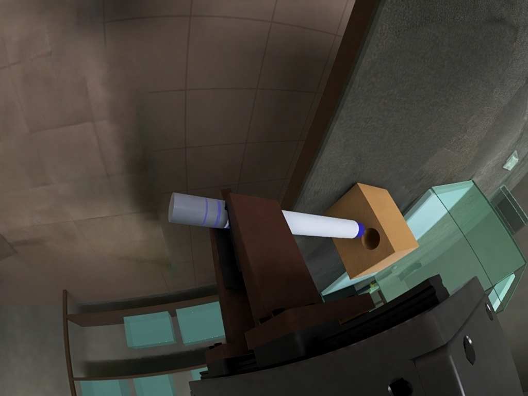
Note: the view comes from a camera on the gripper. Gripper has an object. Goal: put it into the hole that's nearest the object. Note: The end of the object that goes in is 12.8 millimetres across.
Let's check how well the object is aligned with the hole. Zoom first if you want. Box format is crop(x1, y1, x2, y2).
crop(300, 180, 400, 280)
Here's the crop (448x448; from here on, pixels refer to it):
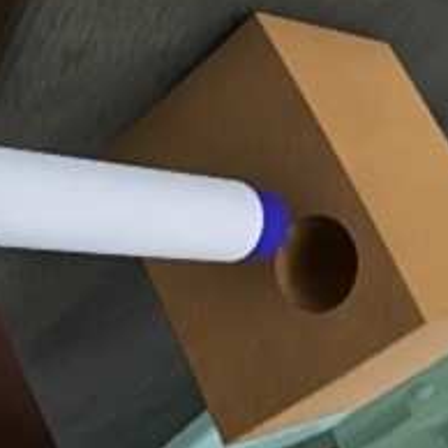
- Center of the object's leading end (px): [262, 224]
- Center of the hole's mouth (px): [315, 263]
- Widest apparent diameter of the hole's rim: 99 px
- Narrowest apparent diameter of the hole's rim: 82 px
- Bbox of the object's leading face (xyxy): [236, 190, 289, 258]
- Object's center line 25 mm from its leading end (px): [161, 213]
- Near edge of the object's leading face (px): [289, 222]
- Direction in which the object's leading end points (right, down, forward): [0.86, 0.15, 0.50]
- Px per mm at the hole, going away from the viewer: 5.1
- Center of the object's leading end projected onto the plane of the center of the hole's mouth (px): [287, 223]
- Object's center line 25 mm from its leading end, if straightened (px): [170, 226]

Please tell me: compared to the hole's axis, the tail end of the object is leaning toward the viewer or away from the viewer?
Away

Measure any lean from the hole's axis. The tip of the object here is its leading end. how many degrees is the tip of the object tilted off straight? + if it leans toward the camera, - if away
+4°

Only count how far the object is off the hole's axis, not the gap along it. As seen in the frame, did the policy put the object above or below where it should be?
Above

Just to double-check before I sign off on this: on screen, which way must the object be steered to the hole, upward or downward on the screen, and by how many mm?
Downward, 7 mm

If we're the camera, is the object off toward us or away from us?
away from us

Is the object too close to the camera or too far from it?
Too far
